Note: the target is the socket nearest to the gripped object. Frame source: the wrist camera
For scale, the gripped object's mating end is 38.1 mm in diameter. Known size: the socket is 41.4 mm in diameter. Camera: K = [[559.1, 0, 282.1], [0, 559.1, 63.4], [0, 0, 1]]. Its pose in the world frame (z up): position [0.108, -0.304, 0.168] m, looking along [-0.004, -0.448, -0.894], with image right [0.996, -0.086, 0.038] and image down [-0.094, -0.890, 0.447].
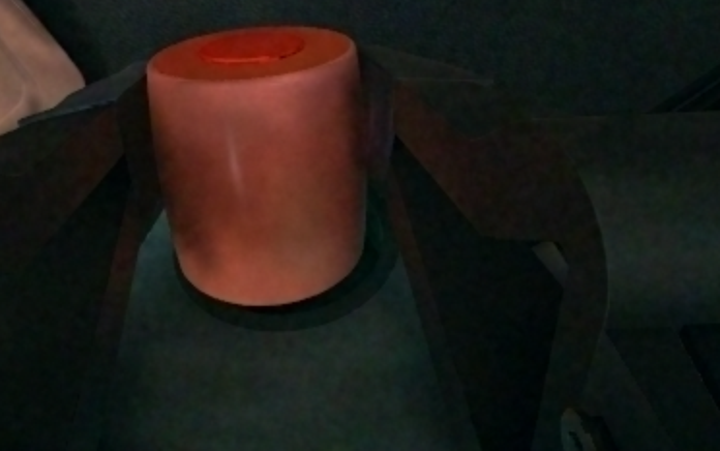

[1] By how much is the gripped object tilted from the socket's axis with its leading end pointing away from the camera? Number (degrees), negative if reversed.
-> -10
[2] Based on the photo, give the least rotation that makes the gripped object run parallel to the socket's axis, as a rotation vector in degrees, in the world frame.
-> [10, 0, 1]
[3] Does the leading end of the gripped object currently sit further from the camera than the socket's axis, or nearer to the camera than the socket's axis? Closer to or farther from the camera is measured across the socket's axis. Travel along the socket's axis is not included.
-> Nearer
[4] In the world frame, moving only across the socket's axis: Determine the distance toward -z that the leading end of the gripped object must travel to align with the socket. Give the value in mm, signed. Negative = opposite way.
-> 8.8
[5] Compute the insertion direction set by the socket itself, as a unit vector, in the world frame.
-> [0.01, -1.00, 0.00]
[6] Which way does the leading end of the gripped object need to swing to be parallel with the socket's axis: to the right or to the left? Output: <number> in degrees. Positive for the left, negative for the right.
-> -1
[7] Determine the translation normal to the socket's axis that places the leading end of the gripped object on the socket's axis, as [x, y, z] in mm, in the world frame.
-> [2.6, 0.0, -8.8]
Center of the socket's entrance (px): (285, 232)
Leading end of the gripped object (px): (271, 243)
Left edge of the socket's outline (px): (189, 246)
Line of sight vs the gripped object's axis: 56°
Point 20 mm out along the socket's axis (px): (276, 157)
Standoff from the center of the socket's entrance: 5.9 mm
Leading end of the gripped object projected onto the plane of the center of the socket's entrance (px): (274, 265)
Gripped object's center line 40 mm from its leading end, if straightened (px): (247, 62)
